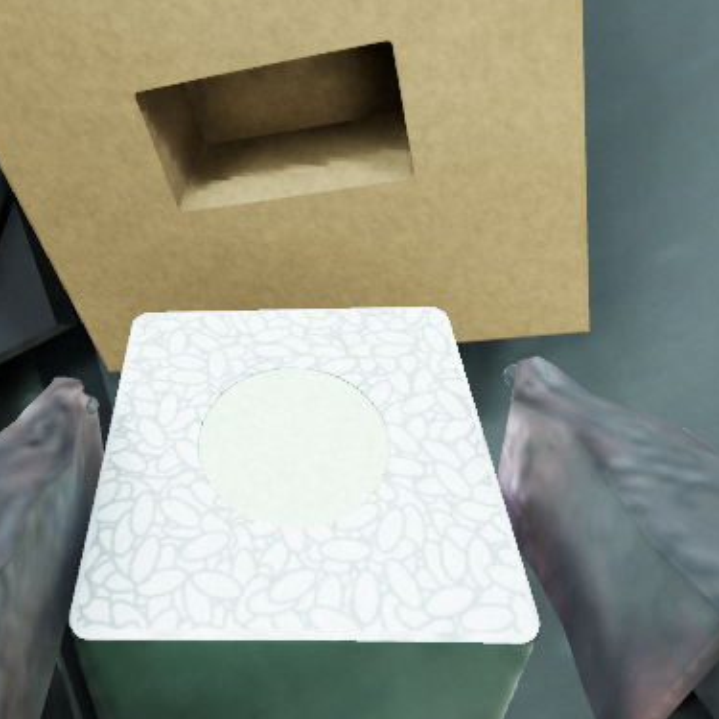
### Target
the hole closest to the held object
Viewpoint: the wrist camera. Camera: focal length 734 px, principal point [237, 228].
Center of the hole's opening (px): [274, 135]
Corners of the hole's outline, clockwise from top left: [132, 91], [391, 39], [415, 178], [180, 213]
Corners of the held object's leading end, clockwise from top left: [134, 309], [445, 303], [426, 419], [156, 422]
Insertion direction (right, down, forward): [0.16, -0.59, 0.79]
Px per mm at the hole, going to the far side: 5.9
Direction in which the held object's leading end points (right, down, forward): [0.03, -0.61, 0.79]
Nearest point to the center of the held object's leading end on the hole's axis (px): [242, 267]
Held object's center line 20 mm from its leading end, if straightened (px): [269, 509]
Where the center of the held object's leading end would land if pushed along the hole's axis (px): [309, 224]
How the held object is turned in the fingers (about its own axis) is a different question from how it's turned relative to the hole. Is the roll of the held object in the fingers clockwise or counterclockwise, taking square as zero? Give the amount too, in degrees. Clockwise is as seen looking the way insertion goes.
0°
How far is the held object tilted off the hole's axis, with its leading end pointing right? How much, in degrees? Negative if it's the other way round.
-7
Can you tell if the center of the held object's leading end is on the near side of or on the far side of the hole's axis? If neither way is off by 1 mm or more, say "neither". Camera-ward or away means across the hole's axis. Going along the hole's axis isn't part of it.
Far side
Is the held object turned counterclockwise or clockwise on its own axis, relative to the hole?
Clockwise
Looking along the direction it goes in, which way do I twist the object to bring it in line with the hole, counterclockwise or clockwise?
Twist it 13° counterclockwise.
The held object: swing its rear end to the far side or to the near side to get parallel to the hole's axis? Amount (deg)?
0°
